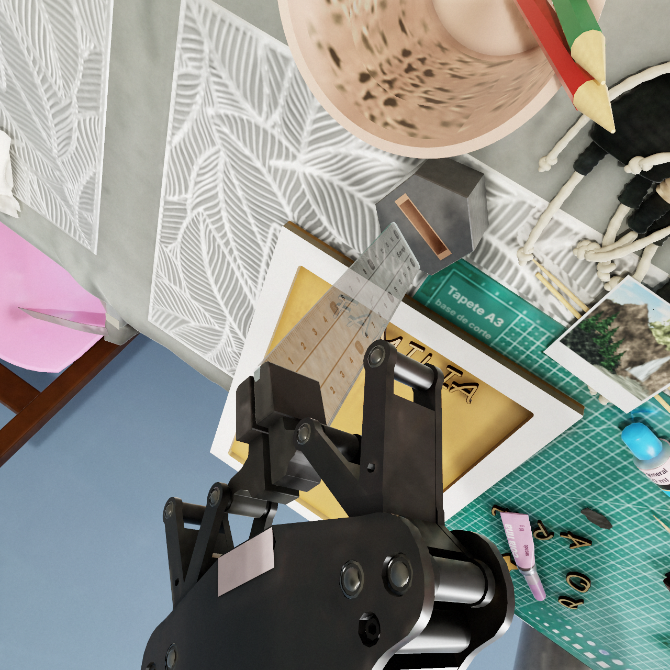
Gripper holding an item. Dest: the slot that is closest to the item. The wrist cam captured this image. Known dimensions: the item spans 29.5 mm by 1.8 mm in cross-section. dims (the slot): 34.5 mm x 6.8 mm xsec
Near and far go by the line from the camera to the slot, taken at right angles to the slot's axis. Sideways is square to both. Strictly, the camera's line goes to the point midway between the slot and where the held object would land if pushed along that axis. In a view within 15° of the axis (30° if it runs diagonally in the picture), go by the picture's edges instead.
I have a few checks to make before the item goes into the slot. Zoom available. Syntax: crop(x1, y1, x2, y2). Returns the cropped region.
crop(210, 150, 470, 410)
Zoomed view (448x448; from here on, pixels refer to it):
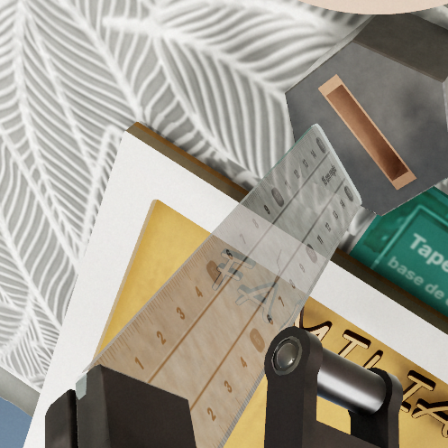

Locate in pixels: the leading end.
(338, 162)

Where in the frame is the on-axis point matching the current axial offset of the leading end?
(362, 140)

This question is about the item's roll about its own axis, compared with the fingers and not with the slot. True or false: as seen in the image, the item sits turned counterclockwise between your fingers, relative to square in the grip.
False

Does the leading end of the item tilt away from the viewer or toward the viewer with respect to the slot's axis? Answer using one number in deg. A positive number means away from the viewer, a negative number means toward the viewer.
13

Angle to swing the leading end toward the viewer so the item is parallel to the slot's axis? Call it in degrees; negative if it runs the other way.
13

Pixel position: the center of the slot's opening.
(367, 133)

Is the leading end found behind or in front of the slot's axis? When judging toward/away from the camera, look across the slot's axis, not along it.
Behind

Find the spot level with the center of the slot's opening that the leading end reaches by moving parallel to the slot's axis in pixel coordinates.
(343, 156)

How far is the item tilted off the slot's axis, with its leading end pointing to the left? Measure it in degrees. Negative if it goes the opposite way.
1

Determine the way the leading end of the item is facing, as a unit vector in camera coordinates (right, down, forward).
[0.32, -0.43, 0.84]

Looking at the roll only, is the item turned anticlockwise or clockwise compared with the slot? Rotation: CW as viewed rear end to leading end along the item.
Clockwise

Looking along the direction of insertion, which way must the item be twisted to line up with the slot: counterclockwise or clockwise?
counterclockwise

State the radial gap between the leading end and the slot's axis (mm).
12 mm
